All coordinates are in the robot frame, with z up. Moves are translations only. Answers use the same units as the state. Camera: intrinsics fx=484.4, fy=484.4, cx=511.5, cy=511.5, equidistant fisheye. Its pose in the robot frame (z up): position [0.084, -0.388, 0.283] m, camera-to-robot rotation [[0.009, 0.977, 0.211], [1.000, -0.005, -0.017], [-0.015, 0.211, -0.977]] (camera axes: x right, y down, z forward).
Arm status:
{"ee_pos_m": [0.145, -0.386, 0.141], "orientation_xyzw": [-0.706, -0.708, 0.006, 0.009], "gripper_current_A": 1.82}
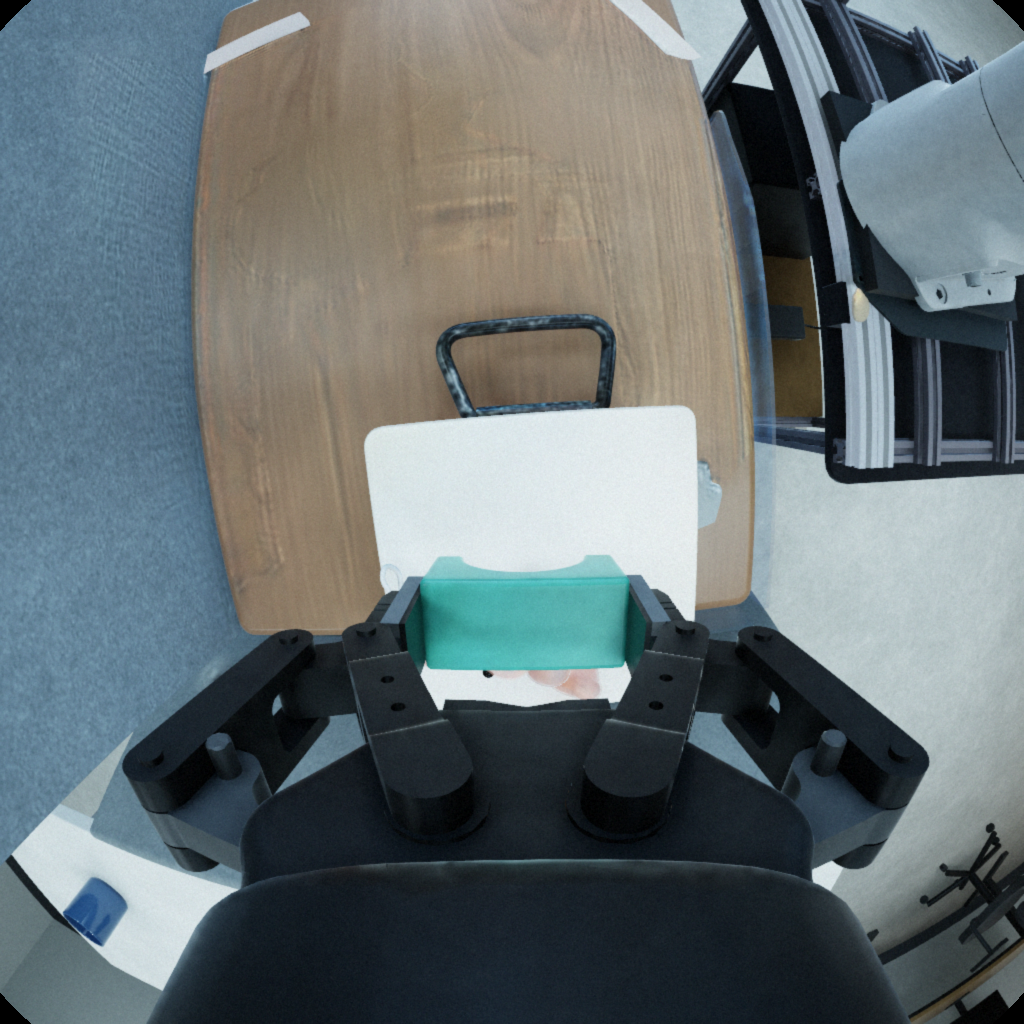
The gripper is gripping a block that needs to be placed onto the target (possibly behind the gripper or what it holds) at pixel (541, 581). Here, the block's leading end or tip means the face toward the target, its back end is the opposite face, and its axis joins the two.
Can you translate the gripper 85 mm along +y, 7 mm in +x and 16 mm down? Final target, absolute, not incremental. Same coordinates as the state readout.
[0.152, -0.301, 0.125]
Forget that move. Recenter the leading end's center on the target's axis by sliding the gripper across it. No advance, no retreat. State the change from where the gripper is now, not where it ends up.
[0.014, 0.008, 0.000]
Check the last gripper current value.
1.82 A
